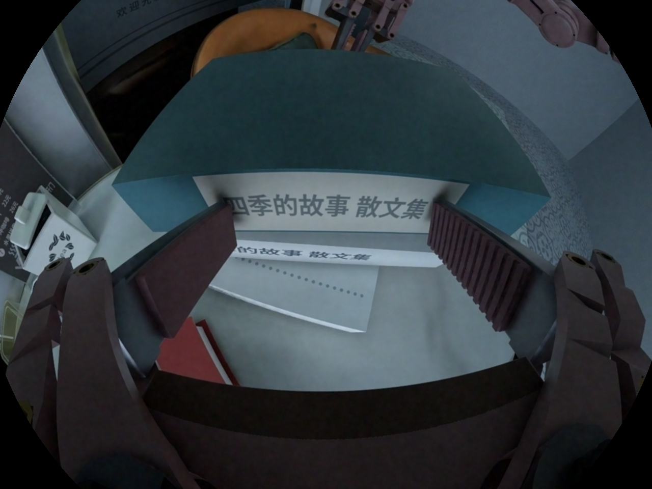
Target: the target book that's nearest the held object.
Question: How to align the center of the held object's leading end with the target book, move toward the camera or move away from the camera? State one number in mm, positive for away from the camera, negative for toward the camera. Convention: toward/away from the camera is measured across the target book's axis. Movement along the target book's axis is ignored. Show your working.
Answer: Lower end at (337,137), target book at (328,159)
Gap along the axis ≈ 36.7 mm
Pushed straight on, it lands at (327,169)
Its miss has a component of 10.5 px toward the camera
Scale that way ≈ 0.9 px/mm
Offset = 10.5 / 0.9 = 11.7 mm
Final answer: 11.7
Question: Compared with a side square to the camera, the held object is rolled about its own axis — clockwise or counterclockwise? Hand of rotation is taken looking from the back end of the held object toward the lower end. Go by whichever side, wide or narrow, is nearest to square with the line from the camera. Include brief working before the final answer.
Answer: Across its lower end, its midline runs from (192,144) to (471,154)
Square to the camera, that would run from (197,135) to (475,163)
So it's rolled about 6° counterclockwise
Final answer: Counterclockwise
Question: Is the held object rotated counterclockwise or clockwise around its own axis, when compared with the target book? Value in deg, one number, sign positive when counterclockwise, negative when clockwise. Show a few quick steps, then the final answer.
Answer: Across its lower end, its midline runs from (192,144) to (471,154)
Matched to the target book, that would run from (191,145) to (470,153)
So it's rolled about 1° clockwise
Final answer: -1
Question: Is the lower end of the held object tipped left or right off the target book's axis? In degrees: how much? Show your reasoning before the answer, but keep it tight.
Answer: Lower end at (337,137)
30 mm back along its center line: (341,99)
If it were straight, that would be at (349,103)
The difference has a component of 8.8 px left
At about 1.67 px/mm, that's 8.8 / 1.67 = 5.3 mm
Its back end leans asin(5.3 / 30) = 10° that way, so its lower end points right
Final answer: Right, 10 deg
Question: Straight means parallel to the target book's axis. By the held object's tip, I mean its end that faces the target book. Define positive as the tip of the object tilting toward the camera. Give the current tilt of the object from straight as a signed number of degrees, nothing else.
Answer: 5
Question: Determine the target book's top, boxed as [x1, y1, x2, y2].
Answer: [165, 98, 461, 254]
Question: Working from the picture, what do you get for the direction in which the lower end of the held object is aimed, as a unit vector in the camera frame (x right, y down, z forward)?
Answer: [-0.04, 0.47, 0.88]
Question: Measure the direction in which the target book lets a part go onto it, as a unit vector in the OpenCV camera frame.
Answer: [-0.19, 0.35, 0.92]
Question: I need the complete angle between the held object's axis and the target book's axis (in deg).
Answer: 11 deg
